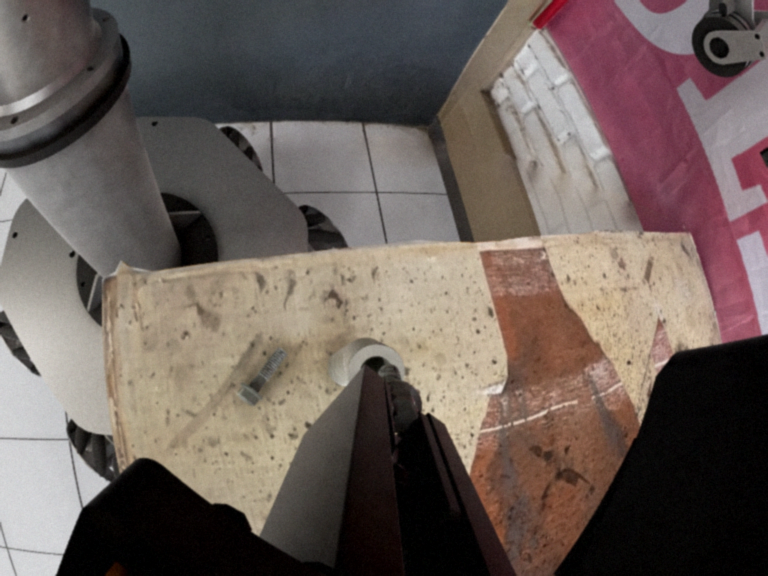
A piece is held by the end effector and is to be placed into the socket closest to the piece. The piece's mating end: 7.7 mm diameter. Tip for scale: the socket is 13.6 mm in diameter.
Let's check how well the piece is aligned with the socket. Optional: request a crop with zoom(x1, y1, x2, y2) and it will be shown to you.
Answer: zoom(340, 310, 440, 410)
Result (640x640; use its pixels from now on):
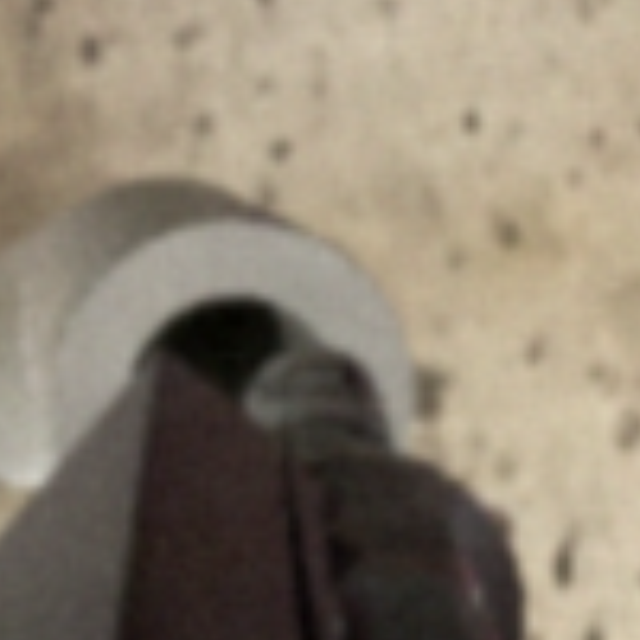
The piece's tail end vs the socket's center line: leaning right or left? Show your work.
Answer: Leading end at [312, 411]
20 mm back along its center line: [335, 533]
If it were straight, that would be at [381, 475]
The difference has a component of 45.2 px left
At about 20.43 px/mm, that's 45.2 / 20.43 = 2.2 mm
Its tail end leans asin(2.2 / 20) = 6° that way, so its leading end points right
Answer: left
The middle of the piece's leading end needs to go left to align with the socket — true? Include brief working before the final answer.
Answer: Leading end at [312, 411], socket at [234, 402]
Gap along the axis ≈ 17.1 mm
Pushed straight in, it lands at [267, 369]
Its miss has a component of 33.5 px right
Scale that way ≈ 15.69 px/mm
Offset = 33.5 / 15.69 = 2.1 mm
Answer: yes
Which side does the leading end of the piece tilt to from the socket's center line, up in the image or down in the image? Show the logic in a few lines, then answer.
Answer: Leading end at [312, 411]
20 mm back along its center line: [335, 533]
If it were straight, that would be at [381, 475]
The difference has a component of 57.8 px down in the image
At about 20.13 px/mm, that's 57.8 / 20.13 = 2.9 mm
Its tail end leans asin(2.9 / 20) = 8° that way, so its leading end points up in the image
Answer: up
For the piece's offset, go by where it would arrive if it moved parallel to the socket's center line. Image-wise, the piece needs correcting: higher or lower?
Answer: Lower
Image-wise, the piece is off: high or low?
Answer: High
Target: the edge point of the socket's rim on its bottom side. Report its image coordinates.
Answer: [234, 507]
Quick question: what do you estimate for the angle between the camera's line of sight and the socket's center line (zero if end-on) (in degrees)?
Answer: 12
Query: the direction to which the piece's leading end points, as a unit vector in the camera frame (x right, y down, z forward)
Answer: [-0.04, -0.07, 1.00]
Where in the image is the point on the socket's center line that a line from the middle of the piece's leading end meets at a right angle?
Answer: [275, 447]
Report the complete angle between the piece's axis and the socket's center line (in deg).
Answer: 10
